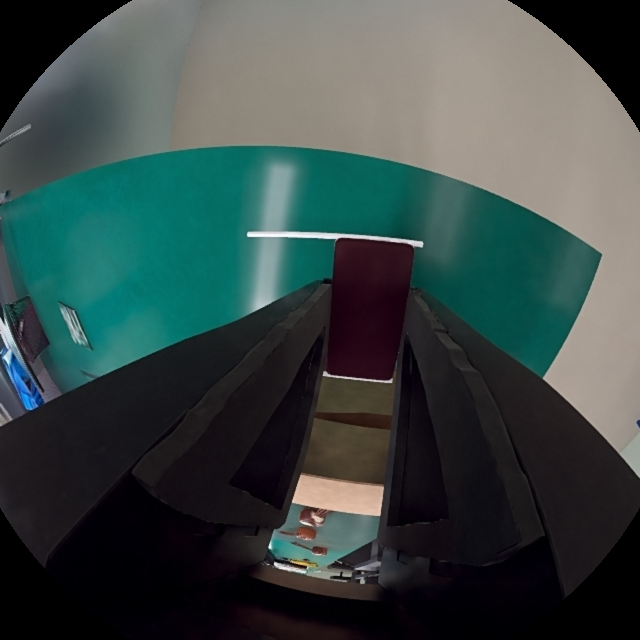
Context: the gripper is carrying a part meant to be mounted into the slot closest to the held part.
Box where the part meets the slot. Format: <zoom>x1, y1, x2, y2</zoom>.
<zoom>70, 130, 430, 490</zoom>
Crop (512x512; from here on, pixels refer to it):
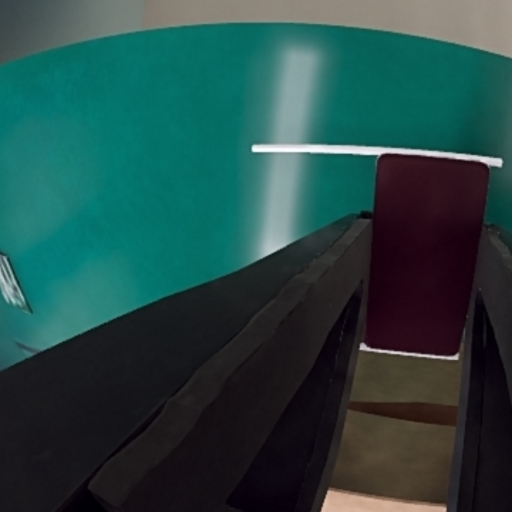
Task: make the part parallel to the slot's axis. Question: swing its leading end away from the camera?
Yes
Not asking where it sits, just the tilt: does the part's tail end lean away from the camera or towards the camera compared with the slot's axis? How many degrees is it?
Away, 12°
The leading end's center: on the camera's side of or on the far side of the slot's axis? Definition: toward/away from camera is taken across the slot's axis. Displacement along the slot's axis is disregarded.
Camera's side
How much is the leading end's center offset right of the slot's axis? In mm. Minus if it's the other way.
-15.9
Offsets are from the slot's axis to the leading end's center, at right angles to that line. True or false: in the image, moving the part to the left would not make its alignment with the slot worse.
False
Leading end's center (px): (359, 349)
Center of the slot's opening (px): (413, 411)
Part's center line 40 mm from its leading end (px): (373, 167)
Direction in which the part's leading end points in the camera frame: [-0.06, 0.96, 0.29]
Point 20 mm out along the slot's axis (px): (422, 364)
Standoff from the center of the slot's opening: 32.6 mm
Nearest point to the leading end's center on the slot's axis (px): (429, 328)
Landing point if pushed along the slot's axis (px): (355, 433)
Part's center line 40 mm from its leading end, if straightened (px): (365, 172)
